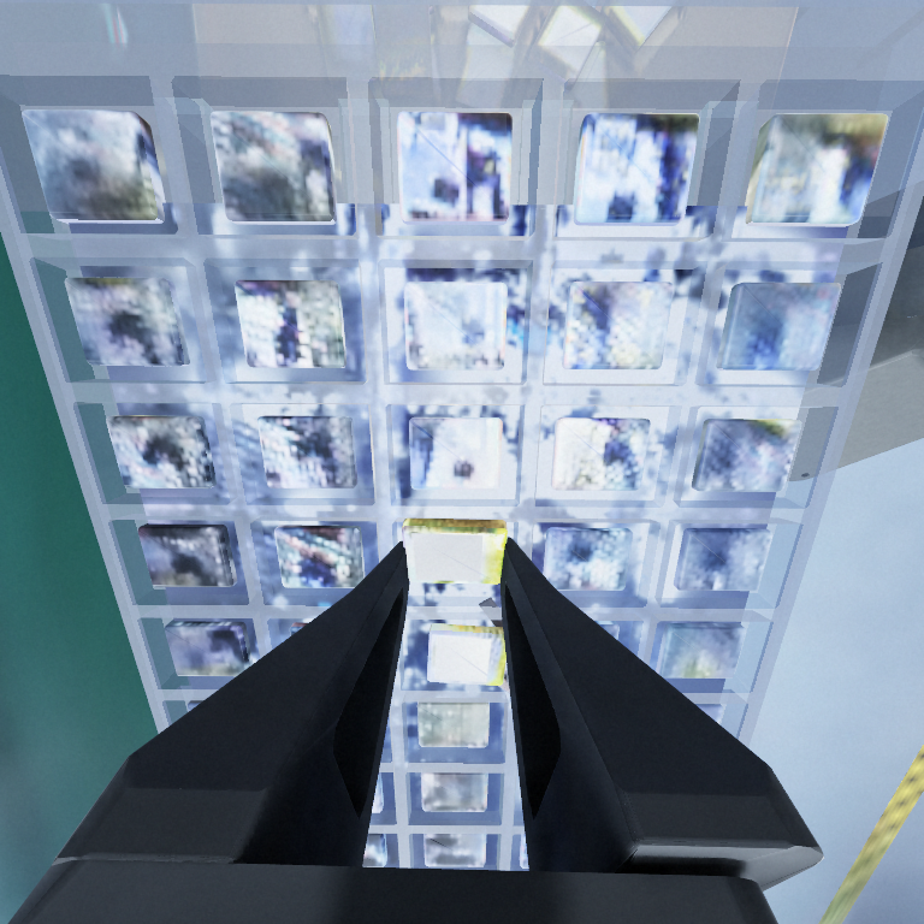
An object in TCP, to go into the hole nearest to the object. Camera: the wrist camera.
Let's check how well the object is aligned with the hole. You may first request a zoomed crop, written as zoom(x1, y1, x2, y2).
zoom(310, 350, 630, 670)
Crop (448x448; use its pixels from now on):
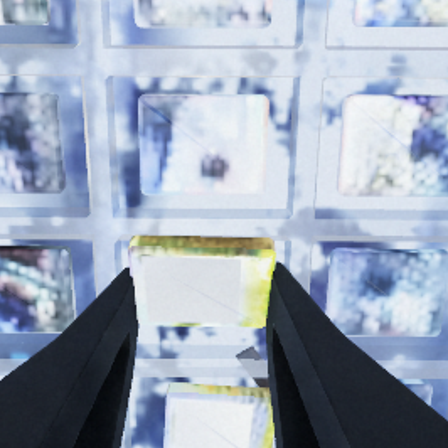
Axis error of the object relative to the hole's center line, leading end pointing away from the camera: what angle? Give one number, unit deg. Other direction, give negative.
-18
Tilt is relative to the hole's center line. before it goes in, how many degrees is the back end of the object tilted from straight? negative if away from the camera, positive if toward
-18°
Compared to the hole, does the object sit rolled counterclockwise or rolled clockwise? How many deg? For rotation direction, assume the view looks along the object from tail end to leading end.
0°
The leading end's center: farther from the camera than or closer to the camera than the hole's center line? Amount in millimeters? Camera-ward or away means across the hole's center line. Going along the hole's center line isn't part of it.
14.7 mm closer
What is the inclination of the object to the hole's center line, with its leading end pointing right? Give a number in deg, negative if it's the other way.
0
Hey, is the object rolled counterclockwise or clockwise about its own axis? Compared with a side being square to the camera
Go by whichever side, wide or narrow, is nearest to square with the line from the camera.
counterclockwise
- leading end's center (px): (202, 274)
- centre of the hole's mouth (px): (202, 302)
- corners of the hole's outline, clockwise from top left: (113, 239), (291, 240), (285, 359), (119, 358)
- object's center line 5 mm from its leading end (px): (201, 291)
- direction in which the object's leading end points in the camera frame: [0.02, -0.54, 0.84]
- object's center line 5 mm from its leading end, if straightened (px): (202, 285)
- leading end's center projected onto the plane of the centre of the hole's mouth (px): (203, 252)
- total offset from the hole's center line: 14.7 mm
